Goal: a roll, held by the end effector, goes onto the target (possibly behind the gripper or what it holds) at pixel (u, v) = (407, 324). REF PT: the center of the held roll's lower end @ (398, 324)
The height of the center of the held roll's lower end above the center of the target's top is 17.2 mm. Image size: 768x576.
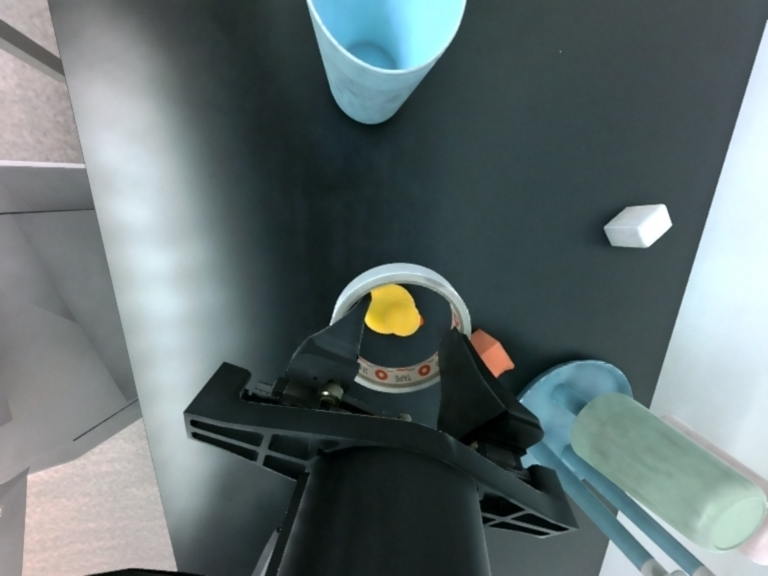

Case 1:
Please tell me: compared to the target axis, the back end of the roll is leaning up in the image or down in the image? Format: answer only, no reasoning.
down
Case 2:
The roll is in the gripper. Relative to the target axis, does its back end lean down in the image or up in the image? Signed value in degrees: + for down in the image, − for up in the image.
11
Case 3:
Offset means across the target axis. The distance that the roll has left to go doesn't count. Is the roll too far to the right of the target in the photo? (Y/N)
N
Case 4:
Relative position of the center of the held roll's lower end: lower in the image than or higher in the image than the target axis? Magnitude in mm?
7.0 mm higher
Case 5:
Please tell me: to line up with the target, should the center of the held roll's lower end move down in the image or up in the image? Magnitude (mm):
7.0 mm down
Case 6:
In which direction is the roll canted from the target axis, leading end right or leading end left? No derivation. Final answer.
right
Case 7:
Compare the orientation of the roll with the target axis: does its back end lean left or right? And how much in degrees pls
8° left
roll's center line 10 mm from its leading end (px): (399, 332)
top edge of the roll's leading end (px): (400, 262)
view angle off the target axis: 27°
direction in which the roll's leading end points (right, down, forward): [-0.04, -0.40, 0.92]
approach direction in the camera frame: [-0.18, -0.22, 0.96]
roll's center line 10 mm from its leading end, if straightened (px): (401, 330)
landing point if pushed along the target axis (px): (392, 316)
